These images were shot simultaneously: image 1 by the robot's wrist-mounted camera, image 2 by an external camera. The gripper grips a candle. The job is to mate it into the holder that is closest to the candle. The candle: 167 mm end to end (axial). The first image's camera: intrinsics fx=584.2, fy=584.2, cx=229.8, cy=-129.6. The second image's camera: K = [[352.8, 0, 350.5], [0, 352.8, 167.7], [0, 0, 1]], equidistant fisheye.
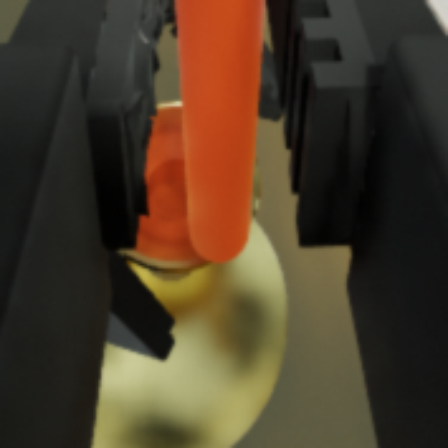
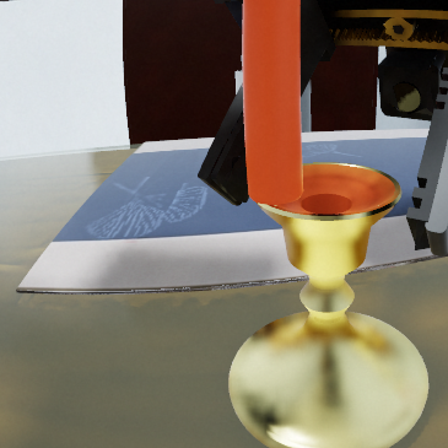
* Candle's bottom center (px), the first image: [219, 231]
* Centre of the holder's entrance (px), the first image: [177, 175]
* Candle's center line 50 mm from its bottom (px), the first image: [219, 78]
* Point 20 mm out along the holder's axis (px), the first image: [180, 120]
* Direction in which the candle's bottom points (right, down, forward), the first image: [-0.01, 0.80, 0.59]
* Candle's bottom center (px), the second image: [276, 196]
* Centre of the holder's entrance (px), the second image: [326, 183]
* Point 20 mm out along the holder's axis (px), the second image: [327, 98]
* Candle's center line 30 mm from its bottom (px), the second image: [271, 50]
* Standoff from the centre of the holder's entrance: 0.5 mm
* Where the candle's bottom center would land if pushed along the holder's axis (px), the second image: [276, 198]
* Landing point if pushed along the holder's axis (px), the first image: [219, 232]
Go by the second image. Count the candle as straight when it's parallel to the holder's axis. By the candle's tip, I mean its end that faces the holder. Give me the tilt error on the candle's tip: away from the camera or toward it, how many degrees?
Toward the camera, 4°
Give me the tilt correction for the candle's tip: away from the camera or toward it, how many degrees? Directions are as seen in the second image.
Away from the camera, 4°
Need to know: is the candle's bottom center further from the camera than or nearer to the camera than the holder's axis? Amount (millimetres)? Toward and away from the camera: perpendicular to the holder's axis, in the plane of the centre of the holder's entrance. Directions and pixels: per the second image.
Nearer, 8.3 mm
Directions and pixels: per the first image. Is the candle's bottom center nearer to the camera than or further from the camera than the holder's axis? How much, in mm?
Nearer, 10.0 mm
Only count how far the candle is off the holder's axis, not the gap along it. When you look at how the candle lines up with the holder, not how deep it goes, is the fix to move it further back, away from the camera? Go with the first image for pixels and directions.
Yes
